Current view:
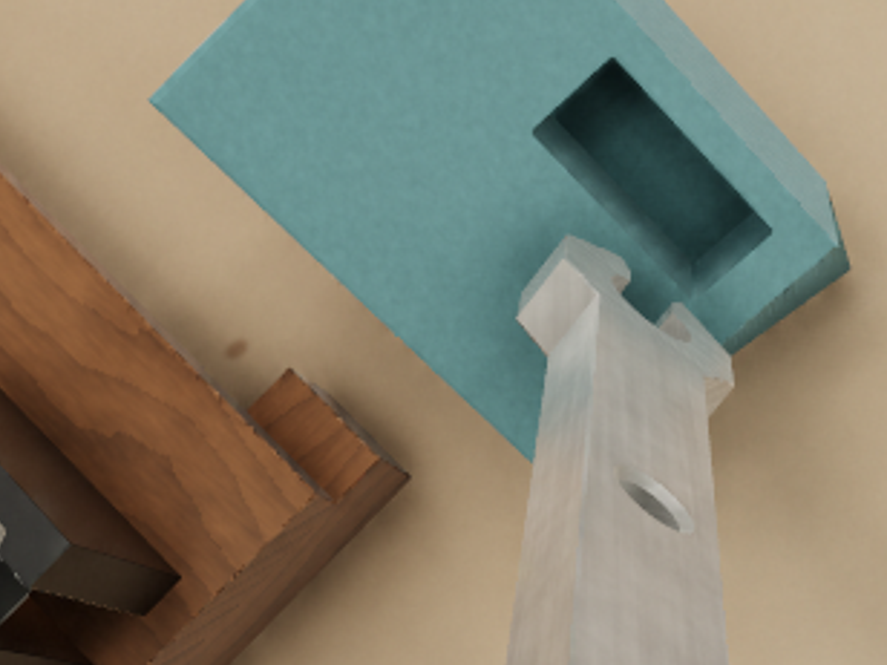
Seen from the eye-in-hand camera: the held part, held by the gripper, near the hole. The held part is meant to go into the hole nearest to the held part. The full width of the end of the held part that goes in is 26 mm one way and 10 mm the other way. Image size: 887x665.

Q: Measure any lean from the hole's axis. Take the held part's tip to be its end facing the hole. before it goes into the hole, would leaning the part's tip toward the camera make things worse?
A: no
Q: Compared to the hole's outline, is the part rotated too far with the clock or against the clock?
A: against
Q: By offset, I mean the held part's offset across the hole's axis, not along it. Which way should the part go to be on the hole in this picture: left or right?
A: right
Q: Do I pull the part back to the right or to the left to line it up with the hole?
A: right
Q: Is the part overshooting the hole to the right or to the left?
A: left
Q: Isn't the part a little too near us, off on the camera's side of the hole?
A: No
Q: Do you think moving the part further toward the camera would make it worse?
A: No
